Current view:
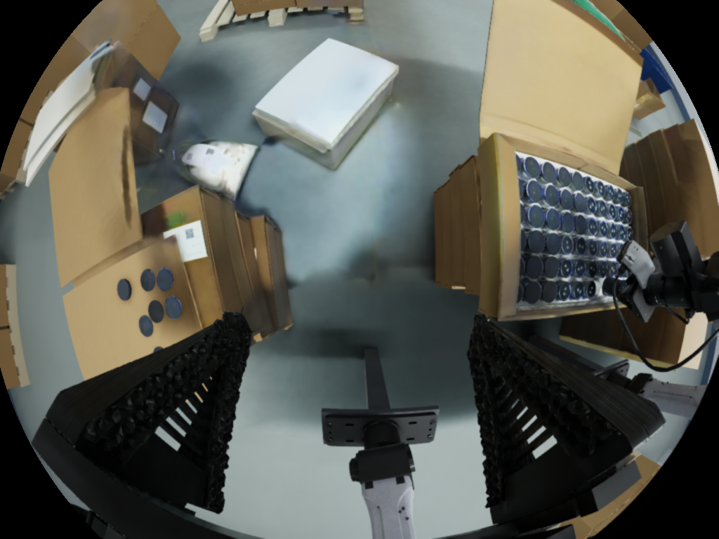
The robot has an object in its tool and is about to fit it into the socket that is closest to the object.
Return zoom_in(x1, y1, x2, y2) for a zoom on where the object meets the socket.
zoom_in(540, 240, 640, 340)
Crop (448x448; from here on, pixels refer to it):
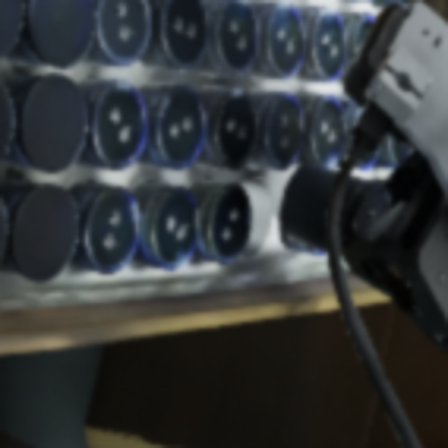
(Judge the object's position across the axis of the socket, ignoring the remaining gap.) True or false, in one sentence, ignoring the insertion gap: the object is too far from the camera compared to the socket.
True, it is too far from the camera.
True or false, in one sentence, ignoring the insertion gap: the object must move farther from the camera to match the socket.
False, it must not move farther from the camera.
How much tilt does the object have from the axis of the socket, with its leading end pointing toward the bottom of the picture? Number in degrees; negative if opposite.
-6
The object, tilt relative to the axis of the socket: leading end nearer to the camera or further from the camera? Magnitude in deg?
further, 1 degree
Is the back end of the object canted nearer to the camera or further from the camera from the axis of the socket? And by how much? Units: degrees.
nearer, 1 degree
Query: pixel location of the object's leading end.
[300, 201]
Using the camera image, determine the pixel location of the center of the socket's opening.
[252, 217]
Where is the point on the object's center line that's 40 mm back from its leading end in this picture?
[358, 219]
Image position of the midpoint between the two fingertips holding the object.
[365, 227]
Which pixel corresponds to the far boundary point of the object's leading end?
[319, 204]
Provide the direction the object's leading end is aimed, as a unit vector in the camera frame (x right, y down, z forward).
[0.02, -0.17, 0.99]
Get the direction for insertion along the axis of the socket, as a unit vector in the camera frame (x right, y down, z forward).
[-0.01, -0.07, 1.00]
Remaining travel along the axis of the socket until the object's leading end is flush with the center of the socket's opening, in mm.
24.8 mm
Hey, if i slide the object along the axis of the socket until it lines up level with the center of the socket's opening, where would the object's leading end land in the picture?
[264, 195]
